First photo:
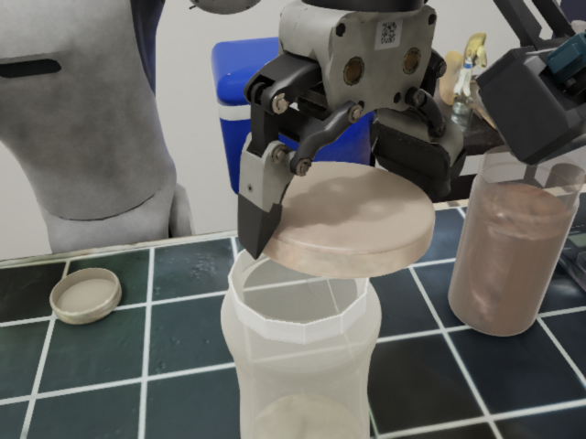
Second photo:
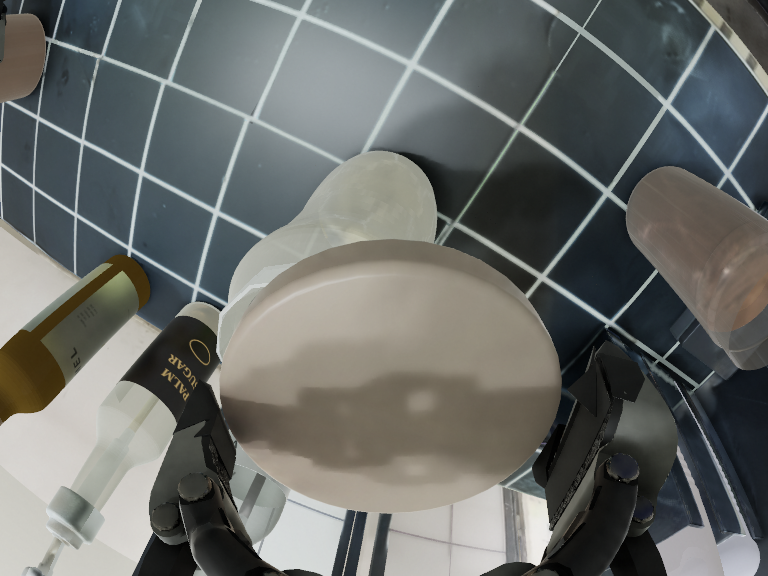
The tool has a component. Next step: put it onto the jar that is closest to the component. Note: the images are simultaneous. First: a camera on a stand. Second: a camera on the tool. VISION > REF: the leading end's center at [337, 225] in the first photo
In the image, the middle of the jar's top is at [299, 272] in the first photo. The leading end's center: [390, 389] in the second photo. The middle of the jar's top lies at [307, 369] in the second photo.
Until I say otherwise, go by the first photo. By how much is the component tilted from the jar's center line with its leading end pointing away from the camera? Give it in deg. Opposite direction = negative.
-7
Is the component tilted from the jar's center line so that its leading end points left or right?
Left
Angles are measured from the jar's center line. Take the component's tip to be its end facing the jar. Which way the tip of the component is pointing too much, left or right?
It points too much to the left.
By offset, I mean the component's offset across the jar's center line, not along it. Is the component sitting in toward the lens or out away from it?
out
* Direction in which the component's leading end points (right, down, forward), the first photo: [-0.03, 0.87, 0.50]
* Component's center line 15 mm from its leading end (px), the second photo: [390, 422]
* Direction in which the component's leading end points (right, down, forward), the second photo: [0.01, -0.45, 0.89]
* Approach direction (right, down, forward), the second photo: [0.13, -0.50, 0.86]
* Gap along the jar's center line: 12.3 mm
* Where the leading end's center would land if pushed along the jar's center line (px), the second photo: [394, 365]
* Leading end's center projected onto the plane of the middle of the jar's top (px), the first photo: [336, 242]
